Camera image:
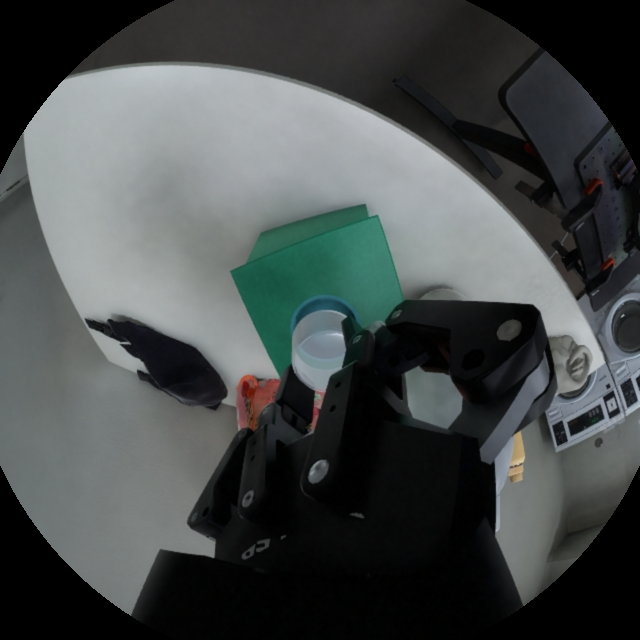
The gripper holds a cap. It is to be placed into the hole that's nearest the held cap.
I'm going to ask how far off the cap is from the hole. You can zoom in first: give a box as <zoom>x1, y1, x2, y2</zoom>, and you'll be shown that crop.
<zoom>260, 270, 380, 390</zoom>
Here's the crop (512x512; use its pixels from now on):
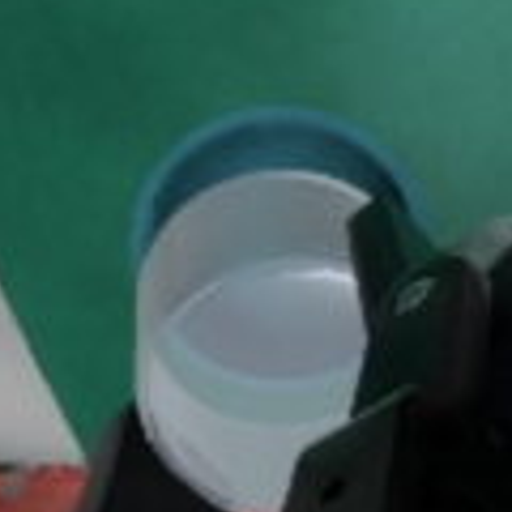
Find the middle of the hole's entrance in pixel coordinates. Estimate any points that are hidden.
(280, 256)
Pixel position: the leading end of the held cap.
(281, 308)
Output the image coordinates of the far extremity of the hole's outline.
(279, 380)
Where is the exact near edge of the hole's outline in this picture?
(281, 120)
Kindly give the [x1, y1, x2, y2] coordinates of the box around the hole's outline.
[144, 120, 417, 380]
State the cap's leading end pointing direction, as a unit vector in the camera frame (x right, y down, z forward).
[-0.04, -0.38, 0.93]
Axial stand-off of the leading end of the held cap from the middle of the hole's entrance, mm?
17 mm
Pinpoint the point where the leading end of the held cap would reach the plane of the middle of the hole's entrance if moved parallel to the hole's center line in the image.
(281, 267)
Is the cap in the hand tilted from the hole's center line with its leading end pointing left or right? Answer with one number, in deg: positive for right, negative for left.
-4
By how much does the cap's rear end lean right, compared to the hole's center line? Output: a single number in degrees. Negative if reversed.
4
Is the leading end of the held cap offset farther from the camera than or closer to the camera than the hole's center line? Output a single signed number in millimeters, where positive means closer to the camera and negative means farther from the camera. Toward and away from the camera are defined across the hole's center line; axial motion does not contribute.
-2
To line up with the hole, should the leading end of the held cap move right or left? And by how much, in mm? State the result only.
0 mm
